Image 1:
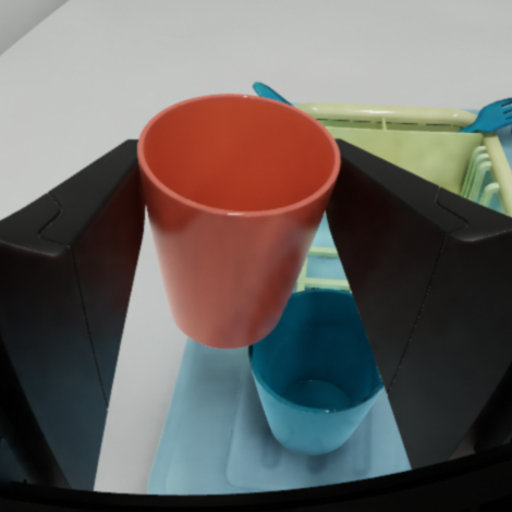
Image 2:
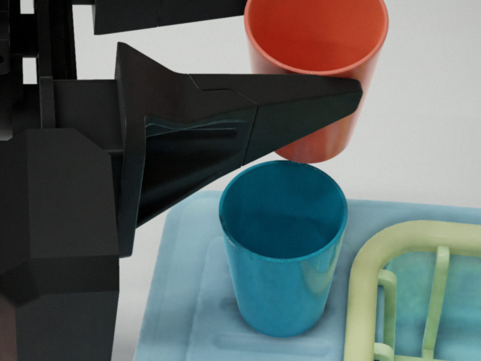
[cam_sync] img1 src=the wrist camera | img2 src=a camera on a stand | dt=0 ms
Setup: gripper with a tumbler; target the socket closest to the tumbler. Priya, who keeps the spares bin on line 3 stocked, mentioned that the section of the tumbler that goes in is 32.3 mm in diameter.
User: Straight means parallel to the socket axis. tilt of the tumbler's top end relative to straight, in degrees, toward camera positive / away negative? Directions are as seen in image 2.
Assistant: +7.6°
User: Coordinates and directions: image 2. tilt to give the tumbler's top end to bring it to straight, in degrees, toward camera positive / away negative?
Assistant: -7.6°
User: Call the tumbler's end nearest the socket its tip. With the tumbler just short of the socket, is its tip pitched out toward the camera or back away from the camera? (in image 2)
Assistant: Back away from the camera
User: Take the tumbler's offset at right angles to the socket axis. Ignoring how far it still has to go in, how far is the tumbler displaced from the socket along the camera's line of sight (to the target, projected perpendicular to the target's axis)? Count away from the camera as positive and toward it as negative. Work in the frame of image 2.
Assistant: +26.8 mm
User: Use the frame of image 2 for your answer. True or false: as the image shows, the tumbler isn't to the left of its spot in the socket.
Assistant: True
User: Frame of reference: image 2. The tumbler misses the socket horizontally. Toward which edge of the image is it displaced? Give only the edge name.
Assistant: right
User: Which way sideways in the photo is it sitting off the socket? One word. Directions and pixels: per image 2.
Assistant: right
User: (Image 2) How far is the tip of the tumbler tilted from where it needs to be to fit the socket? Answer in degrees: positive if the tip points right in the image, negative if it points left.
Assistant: -1.5°
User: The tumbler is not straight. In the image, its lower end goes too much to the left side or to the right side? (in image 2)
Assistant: left
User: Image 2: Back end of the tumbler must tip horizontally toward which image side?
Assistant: Left
